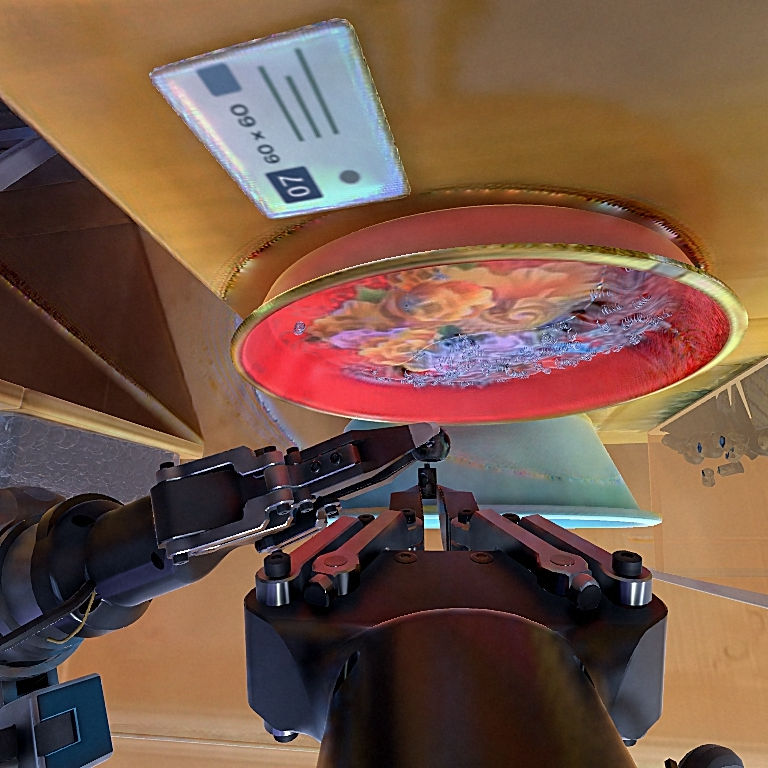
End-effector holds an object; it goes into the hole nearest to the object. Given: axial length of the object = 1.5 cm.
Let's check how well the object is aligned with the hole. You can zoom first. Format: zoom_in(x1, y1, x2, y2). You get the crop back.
zoom_in(360, 420, 460, 520)
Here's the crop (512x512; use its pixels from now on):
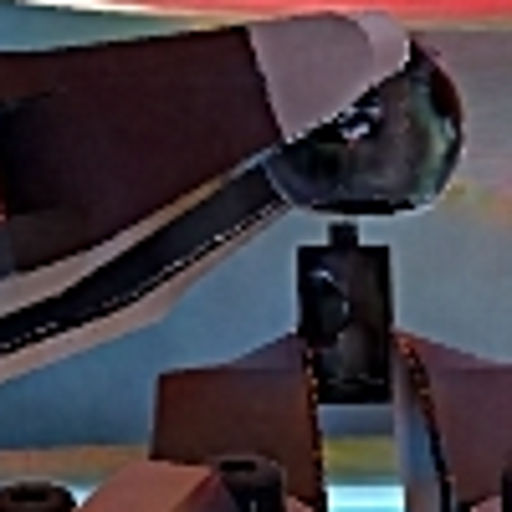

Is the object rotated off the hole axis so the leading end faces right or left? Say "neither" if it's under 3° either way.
neither

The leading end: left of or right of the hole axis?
Left

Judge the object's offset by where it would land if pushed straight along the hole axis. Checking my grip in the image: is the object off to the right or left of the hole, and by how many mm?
Left, 2 mm

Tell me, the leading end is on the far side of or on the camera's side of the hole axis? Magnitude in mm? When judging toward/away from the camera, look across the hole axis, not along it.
Hard to tell from this view: somewhere between 9 mm to the camera's side and 5 mm to the far side. I'd look again from closer, or from another side.
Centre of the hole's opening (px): [362, 207]
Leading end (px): [343, 222]
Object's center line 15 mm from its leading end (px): [348, 399]
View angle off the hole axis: 81.9°
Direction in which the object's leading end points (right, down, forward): [-0.01, -0.98, 0.20]
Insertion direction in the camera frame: [0.00, -0.96, 0.29]
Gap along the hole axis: 1 mm
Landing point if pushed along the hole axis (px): [342, 211]
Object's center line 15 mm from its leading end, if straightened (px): [347, 398]
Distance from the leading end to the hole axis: 3 mm
